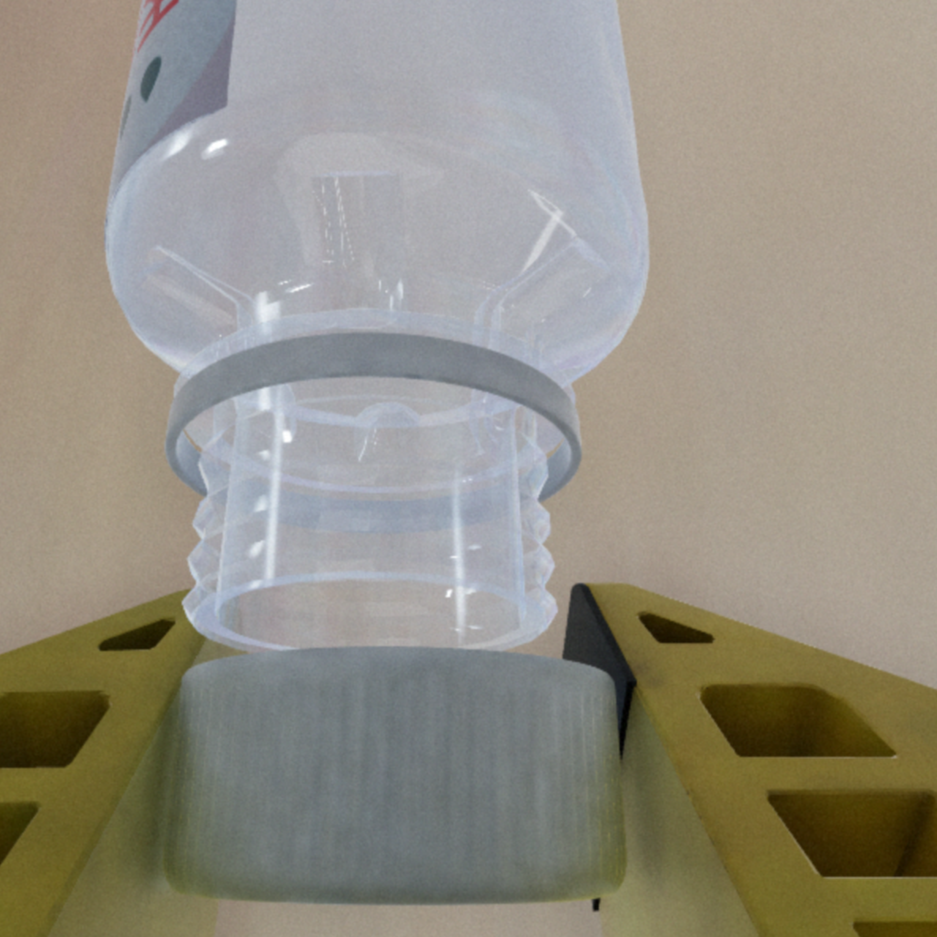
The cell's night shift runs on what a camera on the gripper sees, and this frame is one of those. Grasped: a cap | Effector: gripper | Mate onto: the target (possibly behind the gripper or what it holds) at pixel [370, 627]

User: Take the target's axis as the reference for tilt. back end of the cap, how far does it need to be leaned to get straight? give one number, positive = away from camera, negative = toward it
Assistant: -2°
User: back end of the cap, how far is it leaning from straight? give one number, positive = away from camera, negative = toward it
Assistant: +2°
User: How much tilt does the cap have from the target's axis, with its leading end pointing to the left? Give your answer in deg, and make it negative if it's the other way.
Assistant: 0
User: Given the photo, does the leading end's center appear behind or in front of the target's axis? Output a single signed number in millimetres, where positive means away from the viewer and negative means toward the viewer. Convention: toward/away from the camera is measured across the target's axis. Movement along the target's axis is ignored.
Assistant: 7.0
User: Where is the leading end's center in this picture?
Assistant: [399, 683]
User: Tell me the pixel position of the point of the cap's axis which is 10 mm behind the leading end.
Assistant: [396, 821]
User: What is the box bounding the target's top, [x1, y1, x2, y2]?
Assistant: [180, 575, 557, 664]
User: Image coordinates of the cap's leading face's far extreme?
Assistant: [396, 708]
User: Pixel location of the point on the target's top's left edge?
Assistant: [182, 626]
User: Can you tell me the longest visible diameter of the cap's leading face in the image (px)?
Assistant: 430
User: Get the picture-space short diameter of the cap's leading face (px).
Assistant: 63
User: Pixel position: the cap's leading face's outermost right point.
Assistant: [609, 686]
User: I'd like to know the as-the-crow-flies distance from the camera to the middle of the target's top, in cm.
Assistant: 7.5 cm
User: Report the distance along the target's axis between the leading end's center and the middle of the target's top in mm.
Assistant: 2.9 mm
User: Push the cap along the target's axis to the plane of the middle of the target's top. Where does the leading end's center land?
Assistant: [399, 647]
